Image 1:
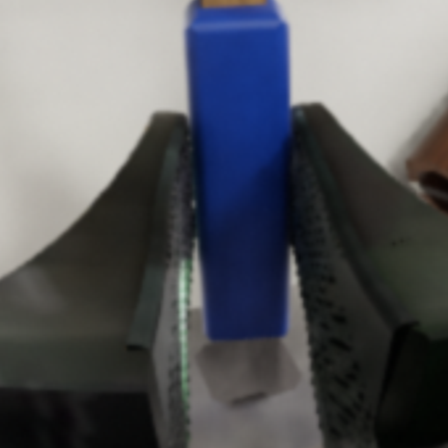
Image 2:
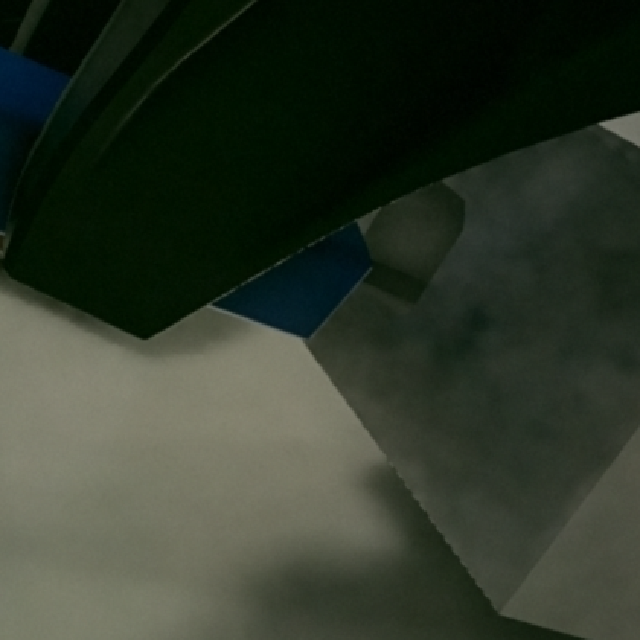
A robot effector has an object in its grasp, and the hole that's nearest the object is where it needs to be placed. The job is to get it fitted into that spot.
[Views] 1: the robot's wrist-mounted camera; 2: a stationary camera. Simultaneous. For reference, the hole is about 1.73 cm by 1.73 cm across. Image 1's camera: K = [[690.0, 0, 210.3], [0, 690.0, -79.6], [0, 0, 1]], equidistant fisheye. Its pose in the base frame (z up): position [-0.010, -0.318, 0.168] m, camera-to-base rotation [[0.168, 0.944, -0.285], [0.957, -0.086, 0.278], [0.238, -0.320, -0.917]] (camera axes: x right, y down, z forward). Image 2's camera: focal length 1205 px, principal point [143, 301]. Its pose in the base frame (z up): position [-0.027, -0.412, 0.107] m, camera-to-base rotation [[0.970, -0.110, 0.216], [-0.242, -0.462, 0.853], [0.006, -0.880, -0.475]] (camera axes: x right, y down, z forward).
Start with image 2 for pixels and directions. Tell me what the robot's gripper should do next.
Twist the object 16 deg counterclockwise, as seen from its rear end. Shift the object 7.0 mm up in the image and 4.1 mm toward the camera. Then slide it straight in.
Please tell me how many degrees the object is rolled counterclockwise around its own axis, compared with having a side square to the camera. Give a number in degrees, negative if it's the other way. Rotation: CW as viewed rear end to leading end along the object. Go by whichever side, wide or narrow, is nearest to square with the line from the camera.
-32
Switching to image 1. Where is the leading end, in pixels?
[245, 320]
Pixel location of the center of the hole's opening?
[247, 367]
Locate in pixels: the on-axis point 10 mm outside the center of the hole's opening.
[247, 331]
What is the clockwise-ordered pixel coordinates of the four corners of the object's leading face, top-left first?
[208, 300], [278, 295], [285, 342], [209, 346]
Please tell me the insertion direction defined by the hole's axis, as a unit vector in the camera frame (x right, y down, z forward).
[0.04, 0.98, 0.18]
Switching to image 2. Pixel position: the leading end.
[334, 271]
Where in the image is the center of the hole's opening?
[405, 240]
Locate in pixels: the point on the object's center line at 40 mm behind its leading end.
[54, 163]
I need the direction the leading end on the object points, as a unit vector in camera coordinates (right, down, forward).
[0.86, 0.30, 0.41]
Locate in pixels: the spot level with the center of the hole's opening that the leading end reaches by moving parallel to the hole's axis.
[365, 284]
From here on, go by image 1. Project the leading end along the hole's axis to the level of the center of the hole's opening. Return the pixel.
[245, 338]
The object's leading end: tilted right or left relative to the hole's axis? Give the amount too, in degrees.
Right, 1 deg
